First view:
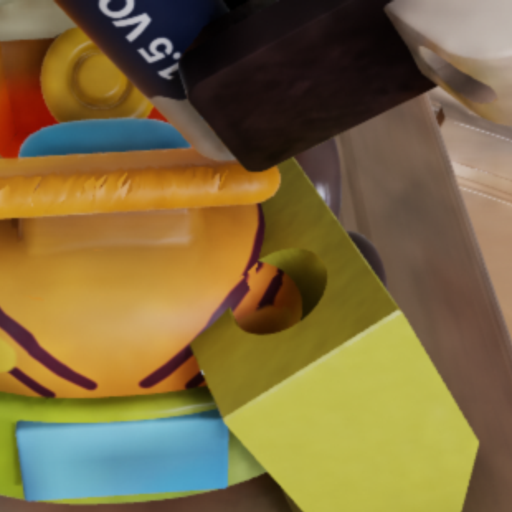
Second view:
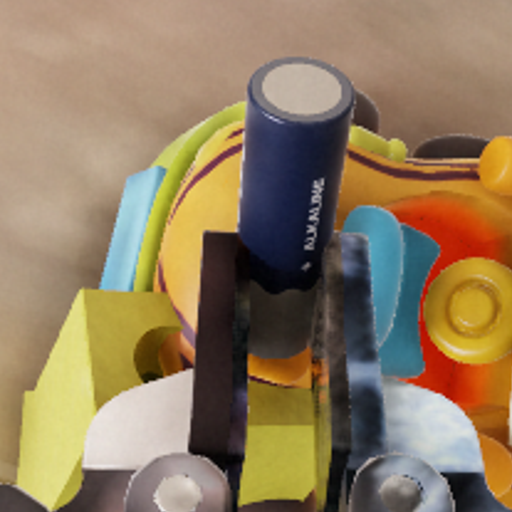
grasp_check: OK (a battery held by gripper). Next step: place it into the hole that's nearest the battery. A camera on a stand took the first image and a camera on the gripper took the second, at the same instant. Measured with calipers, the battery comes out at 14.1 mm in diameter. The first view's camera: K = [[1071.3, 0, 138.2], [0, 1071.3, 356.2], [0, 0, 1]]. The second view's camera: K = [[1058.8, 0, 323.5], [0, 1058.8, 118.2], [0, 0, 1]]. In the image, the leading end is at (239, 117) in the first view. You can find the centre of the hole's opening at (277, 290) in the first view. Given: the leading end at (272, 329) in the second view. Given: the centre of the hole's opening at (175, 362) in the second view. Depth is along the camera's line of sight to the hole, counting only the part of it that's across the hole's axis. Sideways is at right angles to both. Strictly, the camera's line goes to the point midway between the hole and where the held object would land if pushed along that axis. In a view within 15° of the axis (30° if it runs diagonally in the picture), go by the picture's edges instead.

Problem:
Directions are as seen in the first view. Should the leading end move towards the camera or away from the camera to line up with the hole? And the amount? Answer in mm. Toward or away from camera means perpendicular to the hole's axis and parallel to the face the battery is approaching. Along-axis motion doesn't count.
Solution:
Towards, 7.0 mm

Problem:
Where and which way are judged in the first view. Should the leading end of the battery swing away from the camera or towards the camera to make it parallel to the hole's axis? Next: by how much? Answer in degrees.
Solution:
Towards, 17°

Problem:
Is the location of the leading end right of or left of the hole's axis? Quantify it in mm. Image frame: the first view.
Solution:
Right, 8.8 mm

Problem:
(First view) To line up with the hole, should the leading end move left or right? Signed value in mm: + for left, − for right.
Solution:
+8.8
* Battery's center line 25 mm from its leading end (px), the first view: (151, 12)
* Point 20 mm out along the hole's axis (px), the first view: (213, 200)
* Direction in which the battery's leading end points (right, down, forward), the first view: [0.47, 0.29, 0.83]
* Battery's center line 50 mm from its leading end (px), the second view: (301, 90)
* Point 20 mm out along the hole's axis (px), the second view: (214, 296)
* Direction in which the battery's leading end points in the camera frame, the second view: [-0.11, 0.75, 0.65]
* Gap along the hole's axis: 23.6 mm
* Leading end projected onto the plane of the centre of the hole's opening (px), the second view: (222, 406)
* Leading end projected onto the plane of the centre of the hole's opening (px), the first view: (310, 229)

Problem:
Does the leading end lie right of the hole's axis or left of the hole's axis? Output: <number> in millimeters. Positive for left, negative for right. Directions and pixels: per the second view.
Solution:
-10.9
